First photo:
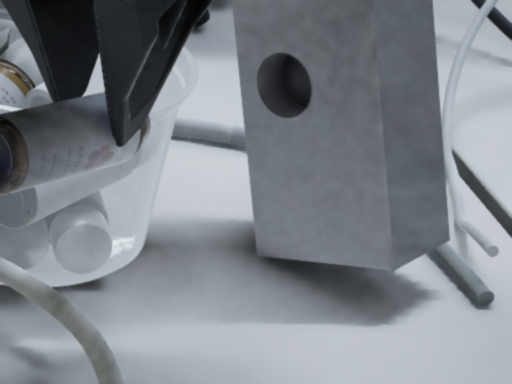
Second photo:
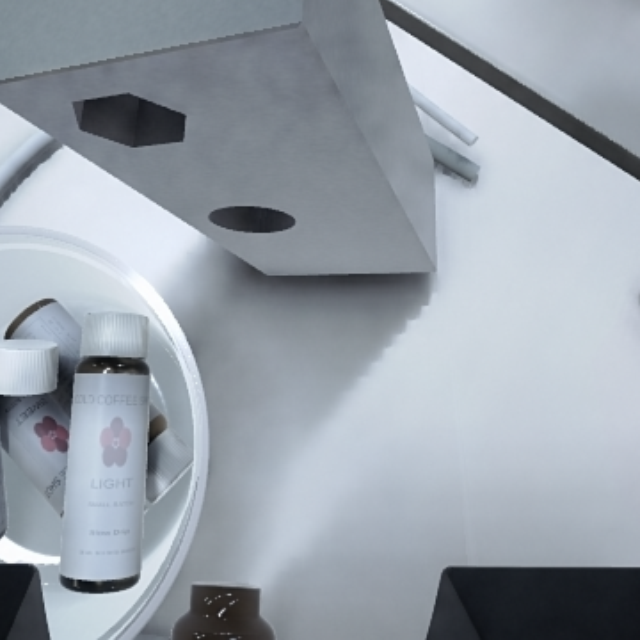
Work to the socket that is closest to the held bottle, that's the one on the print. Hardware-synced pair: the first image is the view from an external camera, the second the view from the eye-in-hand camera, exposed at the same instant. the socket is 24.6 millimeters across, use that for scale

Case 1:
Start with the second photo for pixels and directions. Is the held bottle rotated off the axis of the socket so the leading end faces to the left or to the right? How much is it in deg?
left, 1.2°
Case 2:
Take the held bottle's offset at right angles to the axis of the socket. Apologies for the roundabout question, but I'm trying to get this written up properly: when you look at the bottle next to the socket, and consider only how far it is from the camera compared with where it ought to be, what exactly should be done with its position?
Move it farther from the camera
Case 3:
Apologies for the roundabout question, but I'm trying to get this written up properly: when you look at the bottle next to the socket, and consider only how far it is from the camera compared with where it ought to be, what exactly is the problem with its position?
It's too close to the camera
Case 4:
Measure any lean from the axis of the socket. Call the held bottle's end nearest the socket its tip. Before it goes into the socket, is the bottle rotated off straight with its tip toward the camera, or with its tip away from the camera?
It's rotated with its tip away from the camera.
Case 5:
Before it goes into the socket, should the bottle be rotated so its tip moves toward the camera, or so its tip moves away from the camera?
It should be rotated so its tip moves toward the camera.
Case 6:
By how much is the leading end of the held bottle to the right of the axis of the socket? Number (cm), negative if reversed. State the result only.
-0.06
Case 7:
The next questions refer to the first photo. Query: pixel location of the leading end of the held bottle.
(131, 123)
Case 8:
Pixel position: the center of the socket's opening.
(283, 85)
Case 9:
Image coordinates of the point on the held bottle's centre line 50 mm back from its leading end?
(33, 146)
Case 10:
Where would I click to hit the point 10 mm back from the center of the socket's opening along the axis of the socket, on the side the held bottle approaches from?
(268, 91)
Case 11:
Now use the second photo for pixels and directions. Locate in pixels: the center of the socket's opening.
(251, 220)
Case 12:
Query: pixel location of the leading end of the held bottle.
(225, 585)
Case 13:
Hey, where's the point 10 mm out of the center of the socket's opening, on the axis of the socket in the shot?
(249, 254)
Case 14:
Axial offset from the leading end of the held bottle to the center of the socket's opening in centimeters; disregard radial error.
8.99 cm
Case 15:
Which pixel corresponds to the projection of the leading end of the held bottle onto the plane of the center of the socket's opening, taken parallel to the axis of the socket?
(250, 213)
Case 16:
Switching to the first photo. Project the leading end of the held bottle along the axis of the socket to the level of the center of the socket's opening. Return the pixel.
(286, 69)
